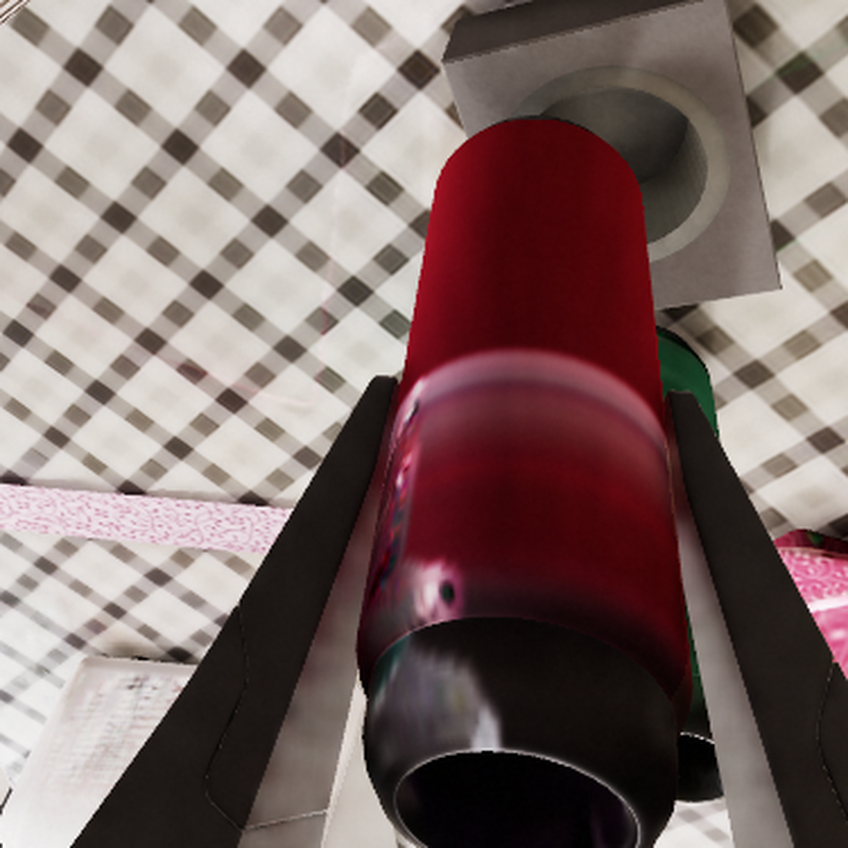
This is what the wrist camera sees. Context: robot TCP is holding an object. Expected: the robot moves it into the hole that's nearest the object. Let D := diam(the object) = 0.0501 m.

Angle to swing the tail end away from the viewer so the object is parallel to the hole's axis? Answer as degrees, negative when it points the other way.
-1
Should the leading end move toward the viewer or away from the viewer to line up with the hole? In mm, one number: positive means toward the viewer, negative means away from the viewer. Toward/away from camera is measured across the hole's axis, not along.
-7
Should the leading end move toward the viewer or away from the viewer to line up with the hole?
Away
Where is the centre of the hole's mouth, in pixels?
(610, 172)
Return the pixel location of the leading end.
(537, 193)
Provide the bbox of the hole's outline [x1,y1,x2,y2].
[515, 86, 707, 250]
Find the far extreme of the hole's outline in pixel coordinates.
(612, 250)
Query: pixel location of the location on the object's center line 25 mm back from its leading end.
(534, 257)
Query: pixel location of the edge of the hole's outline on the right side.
(707, 170)
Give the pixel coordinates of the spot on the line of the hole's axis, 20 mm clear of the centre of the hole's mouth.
(615, 214)
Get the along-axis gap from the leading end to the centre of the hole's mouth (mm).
20
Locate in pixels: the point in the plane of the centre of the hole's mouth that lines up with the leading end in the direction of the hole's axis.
(538, 153)
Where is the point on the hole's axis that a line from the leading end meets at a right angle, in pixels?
(615, 213)
